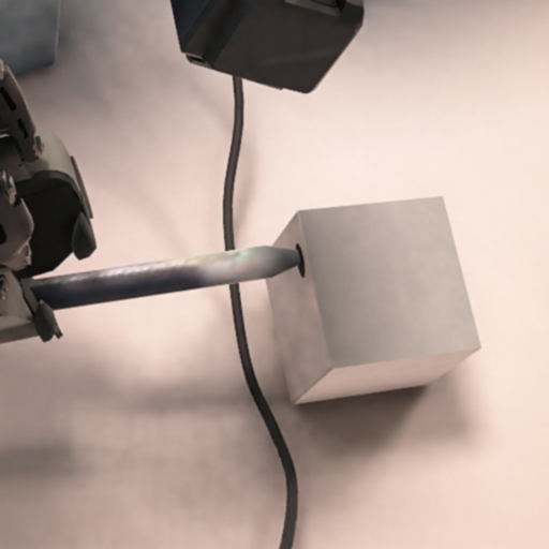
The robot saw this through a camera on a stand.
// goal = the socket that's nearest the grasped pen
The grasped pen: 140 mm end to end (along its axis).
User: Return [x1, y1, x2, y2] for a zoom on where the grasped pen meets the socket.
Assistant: [180, 180, 350, 350]
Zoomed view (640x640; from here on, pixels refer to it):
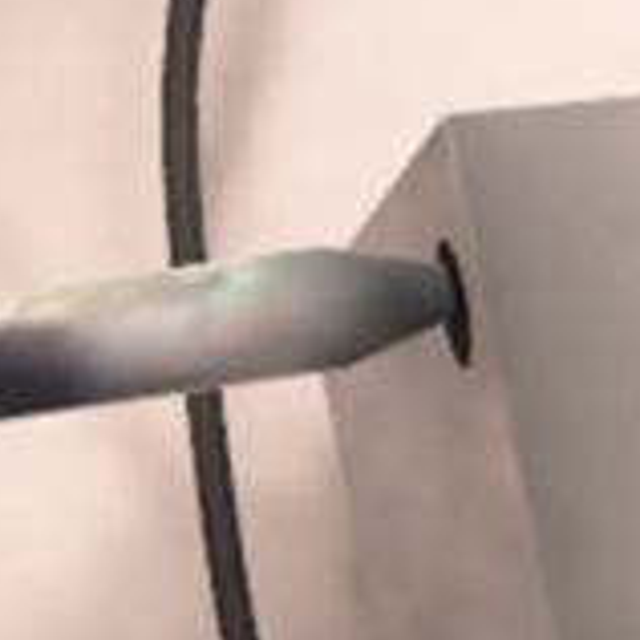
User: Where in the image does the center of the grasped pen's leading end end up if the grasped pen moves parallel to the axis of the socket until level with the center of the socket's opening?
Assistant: (476, 287)
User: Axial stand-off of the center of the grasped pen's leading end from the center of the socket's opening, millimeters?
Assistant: 2.5 mm
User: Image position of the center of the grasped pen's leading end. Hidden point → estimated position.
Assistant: (449, 290)
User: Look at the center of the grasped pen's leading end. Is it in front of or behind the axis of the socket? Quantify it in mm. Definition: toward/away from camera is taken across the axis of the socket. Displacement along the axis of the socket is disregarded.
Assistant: In front, 6.4 mm
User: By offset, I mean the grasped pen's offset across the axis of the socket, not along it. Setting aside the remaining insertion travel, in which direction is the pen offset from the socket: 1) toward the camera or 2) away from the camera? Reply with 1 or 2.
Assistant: 1
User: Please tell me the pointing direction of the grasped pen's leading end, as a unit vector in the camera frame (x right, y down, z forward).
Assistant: [0.97, -0.15, 0.18]
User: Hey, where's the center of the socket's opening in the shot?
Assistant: (453, 303)
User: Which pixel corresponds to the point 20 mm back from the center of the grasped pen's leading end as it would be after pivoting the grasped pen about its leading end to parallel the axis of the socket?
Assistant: (226, 315)
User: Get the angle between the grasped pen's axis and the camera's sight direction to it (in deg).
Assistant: 79 degrees
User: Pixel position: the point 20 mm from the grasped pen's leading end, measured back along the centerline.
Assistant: (220, 325)
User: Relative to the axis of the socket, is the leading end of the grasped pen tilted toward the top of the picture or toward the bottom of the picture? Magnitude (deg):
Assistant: Up, 2 degrees
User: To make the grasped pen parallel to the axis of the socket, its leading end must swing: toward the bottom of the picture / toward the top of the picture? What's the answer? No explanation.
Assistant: Down
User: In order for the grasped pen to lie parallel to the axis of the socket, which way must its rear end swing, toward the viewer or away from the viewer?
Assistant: Toward
